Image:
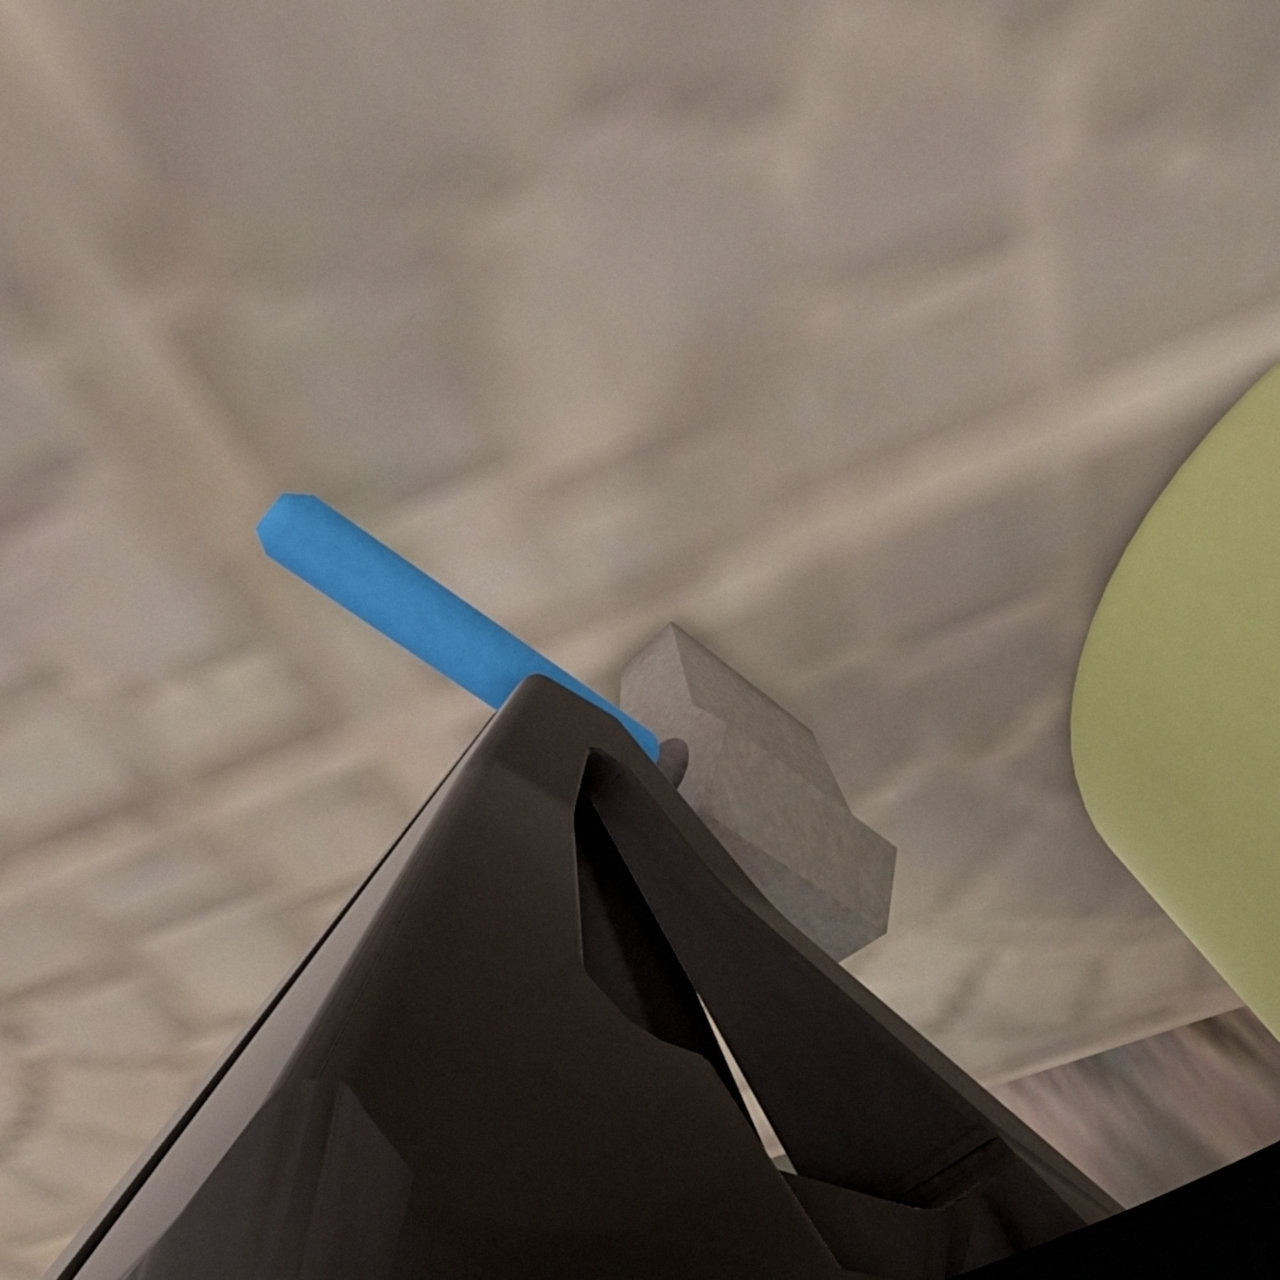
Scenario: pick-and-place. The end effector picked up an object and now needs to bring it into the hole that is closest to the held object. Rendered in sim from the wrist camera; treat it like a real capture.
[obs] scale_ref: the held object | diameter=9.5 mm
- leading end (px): [638, 764]
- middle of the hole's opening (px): [657, 776]
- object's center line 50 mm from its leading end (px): [319, 545]
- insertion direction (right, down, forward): [0.73, 0.55, 0.39]
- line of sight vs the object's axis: 62 degrees
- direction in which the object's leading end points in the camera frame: [0.73, 0.56, 0.39]
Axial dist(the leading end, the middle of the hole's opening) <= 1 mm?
no
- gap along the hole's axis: 8.4 mm
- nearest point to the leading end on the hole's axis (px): [617, 748]
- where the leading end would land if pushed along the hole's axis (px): [681, 793]
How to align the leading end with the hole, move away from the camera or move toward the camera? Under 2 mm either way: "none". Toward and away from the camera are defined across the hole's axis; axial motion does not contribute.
away
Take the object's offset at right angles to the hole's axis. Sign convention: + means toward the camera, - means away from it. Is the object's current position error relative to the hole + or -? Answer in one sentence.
The error is +.
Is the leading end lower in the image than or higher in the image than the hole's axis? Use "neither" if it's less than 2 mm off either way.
neither
